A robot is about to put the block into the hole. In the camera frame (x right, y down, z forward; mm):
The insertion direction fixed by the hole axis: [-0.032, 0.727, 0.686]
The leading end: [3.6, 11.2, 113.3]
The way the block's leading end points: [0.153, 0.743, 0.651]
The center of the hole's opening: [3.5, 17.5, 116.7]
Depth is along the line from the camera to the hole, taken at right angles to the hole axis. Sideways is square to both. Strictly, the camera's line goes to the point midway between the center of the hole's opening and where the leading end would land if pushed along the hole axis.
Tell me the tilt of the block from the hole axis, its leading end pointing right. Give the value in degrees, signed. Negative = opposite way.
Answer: 11

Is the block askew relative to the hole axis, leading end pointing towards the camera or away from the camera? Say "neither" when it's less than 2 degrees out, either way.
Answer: neither

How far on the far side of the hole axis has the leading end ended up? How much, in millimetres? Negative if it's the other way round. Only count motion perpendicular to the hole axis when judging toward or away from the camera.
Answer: 1.8
